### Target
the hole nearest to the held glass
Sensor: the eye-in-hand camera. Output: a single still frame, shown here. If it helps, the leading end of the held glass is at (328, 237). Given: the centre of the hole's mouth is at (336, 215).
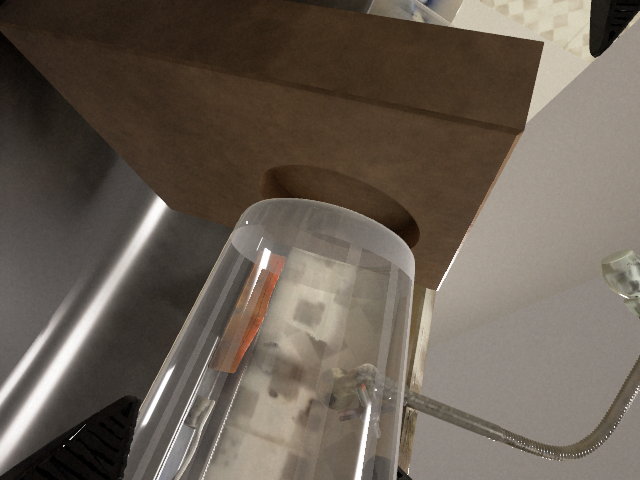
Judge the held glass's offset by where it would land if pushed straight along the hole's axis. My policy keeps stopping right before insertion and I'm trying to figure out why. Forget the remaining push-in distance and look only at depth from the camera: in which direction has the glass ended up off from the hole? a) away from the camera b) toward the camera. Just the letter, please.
b
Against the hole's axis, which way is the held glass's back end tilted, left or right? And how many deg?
Right, 4.5 degrees
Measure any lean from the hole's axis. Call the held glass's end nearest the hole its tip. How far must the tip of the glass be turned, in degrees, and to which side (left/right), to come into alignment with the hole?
4.5 degrees, right
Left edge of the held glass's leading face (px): (248, 213)
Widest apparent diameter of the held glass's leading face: 170 px
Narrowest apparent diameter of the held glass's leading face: 61 px
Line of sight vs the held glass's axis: 69.4 degrees
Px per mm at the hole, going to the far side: 1.0
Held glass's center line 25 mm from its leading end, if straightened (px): (303, 302)
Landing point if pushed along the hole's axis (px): (341, 203)
